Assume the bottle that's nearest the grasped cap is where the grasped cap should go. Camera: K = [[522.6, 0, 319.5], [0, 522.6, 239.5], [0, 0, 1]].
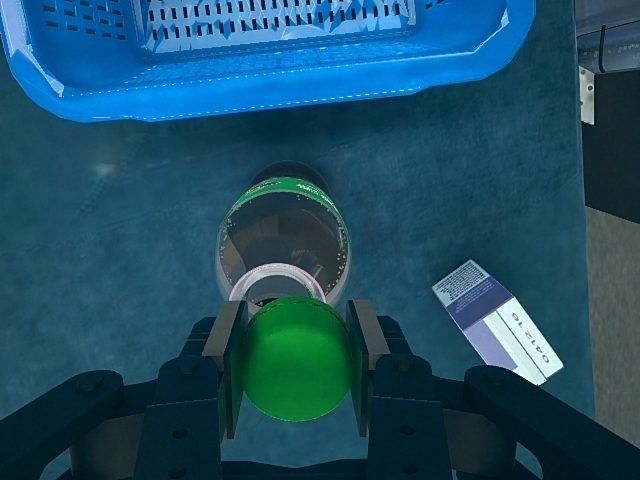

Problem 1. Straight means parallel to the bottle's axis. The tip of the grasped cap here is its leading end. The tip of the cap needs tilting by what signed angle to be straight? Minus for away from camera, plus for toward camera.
-6°
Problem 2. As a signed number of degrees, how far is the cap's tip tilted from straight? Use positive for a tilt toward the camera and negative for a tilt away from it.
+6°
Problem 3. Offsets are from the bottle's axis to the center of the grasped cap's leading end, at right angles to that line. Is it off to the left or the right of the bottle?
right
